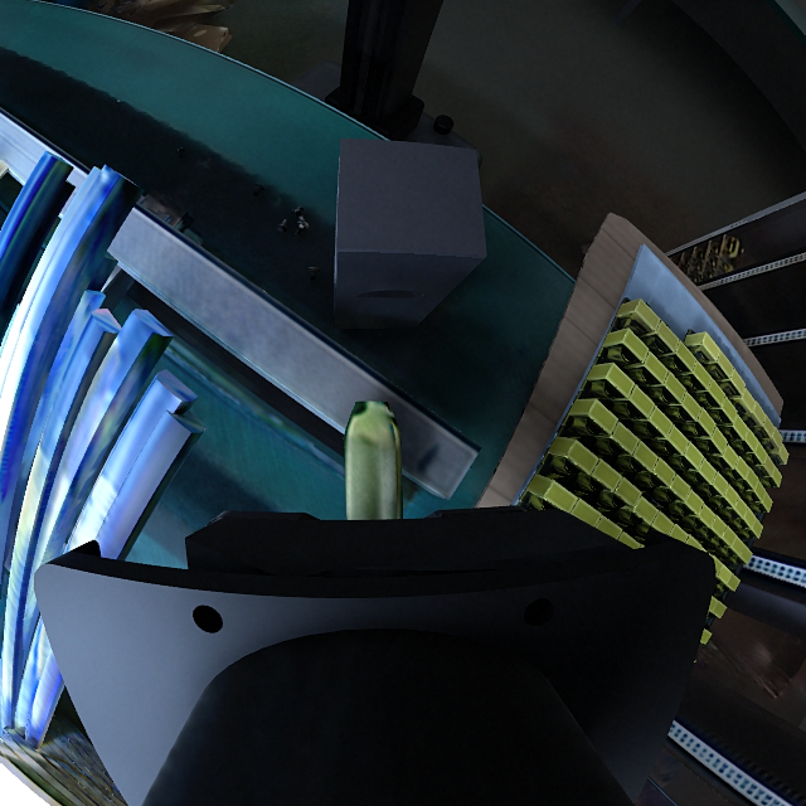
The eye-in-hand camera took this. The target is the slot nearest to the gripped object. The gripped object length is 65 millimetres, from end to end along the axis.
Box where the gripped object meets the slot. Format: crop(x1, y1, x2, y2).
crop(190, 210, 540, 560)
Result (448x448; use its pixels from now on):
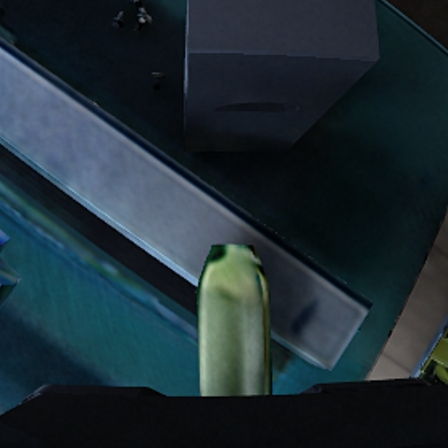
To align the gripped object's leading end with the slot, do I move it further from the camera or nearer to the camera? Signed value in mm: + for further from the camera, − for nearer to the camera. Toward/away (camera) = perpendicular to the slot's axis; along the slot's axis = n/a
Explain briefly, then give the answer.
Leading end at (233,243), slot at (258,107)
Gap along the axis ≈ 38.1 mm
Pushed straight in, it lands at (230,102)
Its miss has a component of 5.6 px nearer to the camera
Scale that way ≈ 1.03 px/mm
Offset = 5.6 / 1.03 = 5.4 mm
Answer: 5.4
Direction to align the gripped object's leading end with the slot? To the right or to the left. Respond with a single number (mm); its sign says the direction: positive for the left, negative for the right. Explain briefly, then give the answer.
Leading end at (233,243), slot at (258,107)
Gap along the axis ≈ 38.1 mm
Pushed straight in, it lands at (230,102)
Its miss has a component of 27.5 px to the left
Scale that way ≈ 3.65 px/mm
Offset = 27.5 / 3.65 = 7.5 mm
Answer: -7.5
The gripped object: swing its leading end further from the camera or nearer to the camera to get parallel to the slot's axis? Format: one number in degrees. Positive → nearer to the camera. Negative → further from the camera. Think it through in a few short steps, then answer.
If it were straight, the gripped object would be seen about 89° from end-on
It's seen about 94° from end-on
Its tail end leans 94 - 89 = 5° further from the camera, so its leading end points nearer to the camera
Answer: -5
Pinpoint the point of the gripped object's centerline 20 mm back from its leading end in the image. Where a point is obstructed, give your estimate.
(233,318)
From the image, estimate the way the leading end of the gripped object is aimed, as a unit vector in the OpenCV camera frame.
[0.00, -1.00, -0.08]
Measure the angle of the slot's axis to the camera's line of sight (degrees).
74
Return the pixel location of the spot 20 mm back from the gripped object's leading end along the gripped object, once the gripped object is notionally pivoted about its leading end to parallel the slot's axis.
(235,320)
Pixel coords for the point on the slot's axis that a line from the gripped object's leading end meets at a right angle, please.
(261,243)
